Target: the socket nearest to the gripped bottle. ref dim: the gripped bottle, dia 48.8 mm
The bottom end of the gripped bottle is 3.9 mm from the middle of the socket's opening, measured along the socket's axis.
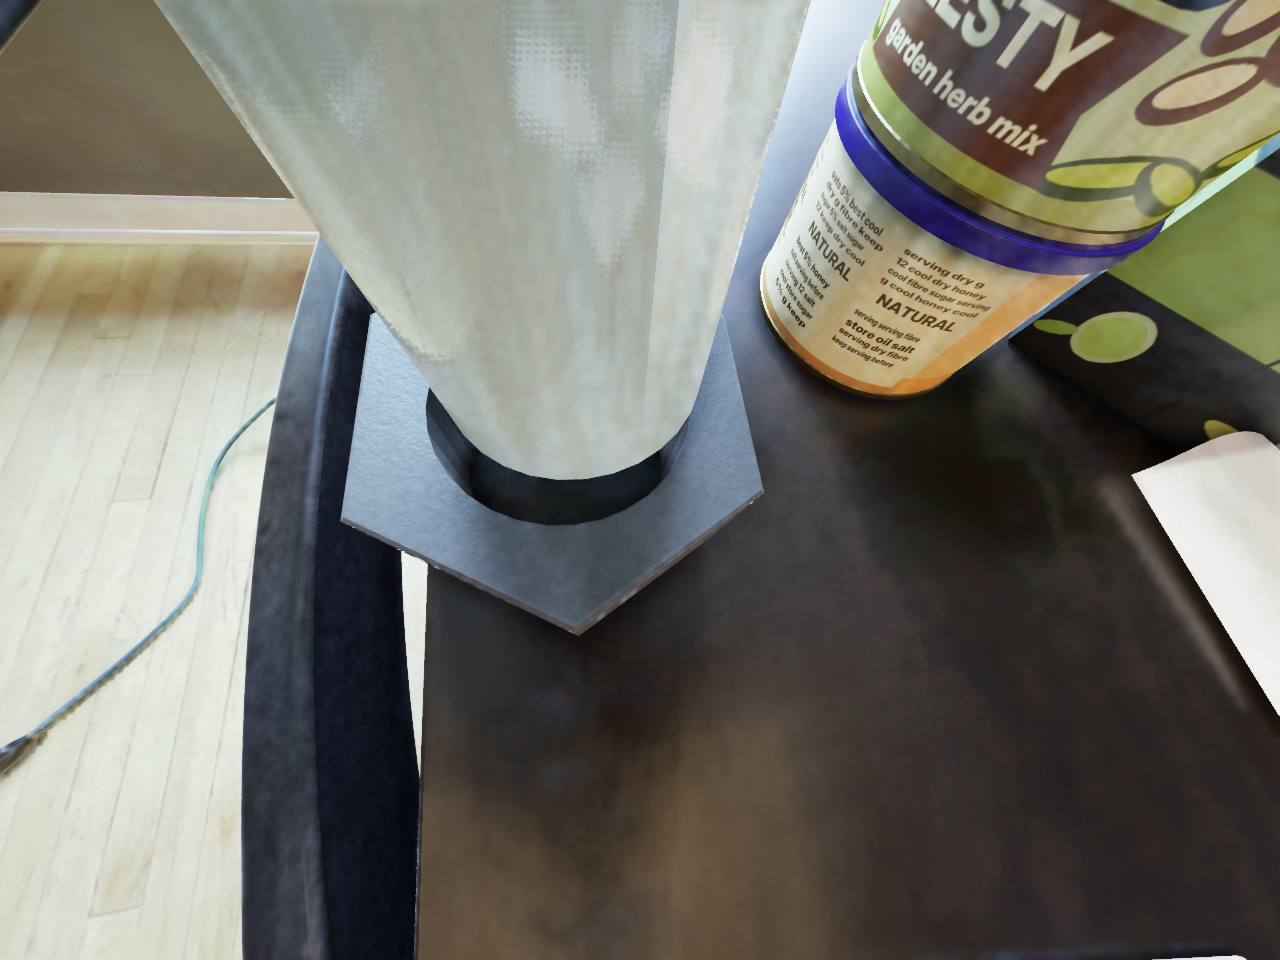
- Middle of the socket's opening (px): x=563, y=400
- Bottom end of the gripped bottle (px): x=574, y=363
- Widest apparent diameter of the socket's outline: 263 px
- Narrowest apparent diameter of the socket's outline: 224 px
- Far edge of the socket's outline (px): x=557, y=299
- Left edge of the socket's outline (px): x=425, y=404
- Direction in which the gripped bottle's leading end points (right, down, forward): [-0.04, 0.39, 0.92]
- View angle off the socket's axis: 32°
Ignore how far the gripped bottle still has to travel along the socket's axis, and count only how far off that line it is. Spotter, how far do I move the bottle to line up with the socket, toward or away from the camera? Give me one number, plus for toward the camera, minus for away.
+5.7 mm
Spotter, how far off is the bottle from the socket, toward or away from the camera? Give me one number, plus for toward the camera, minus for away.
-5.7 mm
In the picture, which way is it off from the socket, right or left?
right
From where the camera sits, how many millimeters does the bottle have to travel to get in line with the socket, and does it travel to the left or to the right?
2.6 mm, to the left
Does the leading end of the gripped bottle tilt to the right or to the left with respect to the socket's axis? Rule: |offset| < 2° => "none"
Right
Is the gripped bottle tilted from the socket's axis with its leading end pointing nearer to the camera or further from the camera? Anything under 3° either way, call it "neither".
neither
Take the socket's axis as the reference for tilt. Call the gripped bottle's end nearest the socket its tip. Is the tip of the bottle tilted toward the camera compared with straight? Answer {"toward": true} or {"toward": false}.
{"toward": true}
